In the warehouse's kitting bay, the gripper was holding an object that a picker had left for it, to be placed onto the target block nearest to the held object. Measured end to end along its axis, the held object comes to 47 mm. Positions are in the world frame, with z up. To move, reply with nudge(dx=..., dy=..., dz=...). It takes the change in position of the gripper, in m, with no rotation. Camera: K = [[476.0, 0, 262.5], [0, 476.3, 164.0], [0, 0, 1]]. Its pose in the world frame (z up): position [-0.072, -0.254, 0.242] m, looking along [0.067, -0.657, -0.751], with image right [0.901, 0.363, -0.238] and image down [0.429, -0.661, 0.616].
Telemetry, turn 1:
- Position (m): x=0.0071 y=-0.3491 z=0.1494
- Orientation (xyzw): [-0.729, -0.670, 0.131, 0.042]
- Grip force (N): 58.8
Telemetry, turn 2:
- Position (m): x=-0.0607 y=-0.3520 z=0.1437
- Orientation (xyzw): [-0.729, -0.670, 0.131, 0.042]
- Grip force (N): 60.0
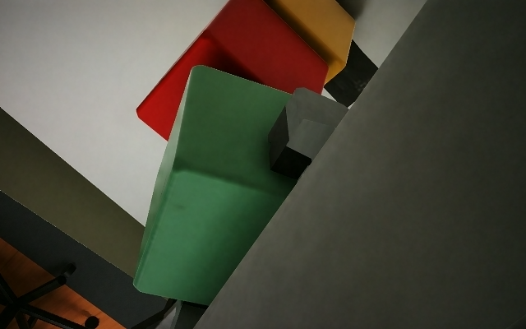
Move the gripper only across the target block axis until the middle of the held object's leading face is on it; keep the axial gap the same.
nudge(dx=-0.0112, dy=-0.0038, dz=0.0000)
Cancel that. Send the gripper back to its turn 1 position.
nudge(dx=0.0678, dy=0.0029, dz=0.0057)
